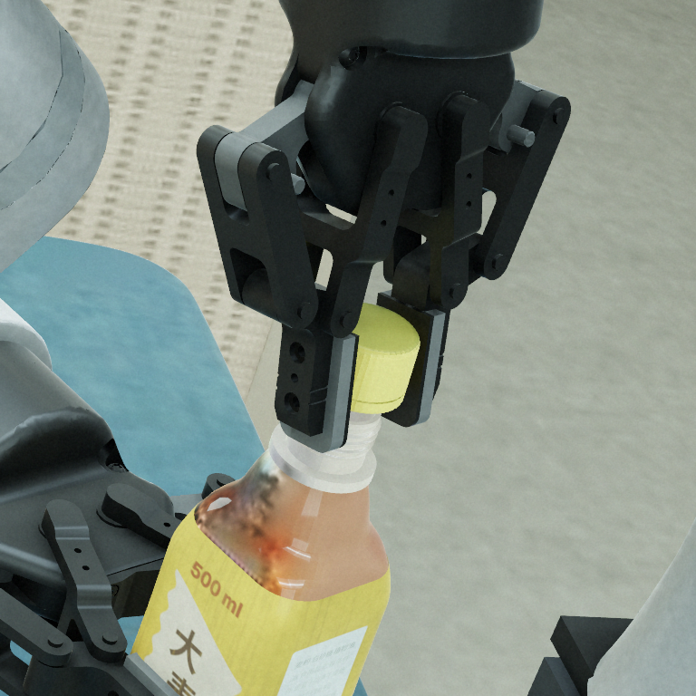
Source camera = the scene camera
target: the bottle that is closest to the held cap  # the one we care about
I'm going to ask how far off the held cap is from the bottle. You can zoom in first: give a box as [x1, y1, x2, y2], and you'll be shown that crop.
[270, 280, 460, 470]
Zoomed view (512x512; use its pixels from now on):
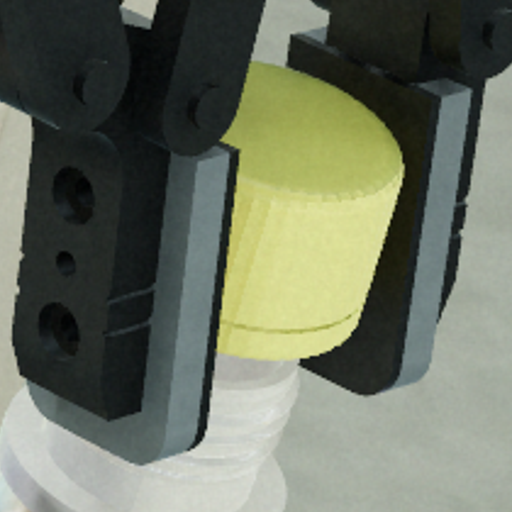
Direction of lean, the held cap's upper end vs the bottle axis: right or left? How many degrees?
Left, 2 degrees
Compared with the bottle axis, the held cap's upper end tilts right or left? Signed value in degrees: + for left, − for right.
2
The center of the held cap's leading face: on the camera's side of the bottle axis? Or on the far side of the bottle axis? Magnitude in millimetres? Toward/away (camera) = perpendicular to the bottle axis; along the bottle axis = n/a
Camera's side, 1.3 mm
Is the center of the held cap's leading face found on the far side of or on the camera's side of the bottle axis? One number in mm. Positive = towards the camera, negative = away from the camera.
1.3
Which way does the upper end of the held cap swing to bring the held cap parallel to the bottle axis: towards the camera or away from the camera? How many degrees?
Towards, 1 degree
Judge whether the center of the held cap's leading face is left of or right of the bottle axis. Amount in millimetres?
Right, 1.5 mm
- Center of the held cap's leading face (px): (224, 285)
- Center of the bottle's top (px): (195, 323)
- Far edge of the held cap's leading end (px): (247, 221)
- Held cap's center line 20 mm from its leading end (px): (271, 135)
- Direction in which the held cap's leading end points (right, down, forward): [-0.26, 0.83, 0.49]
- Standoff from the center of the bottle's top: 6.8 mm
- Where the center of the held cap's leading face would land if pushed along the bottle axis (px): (206, 334)
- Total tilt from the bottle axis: 3 degrees
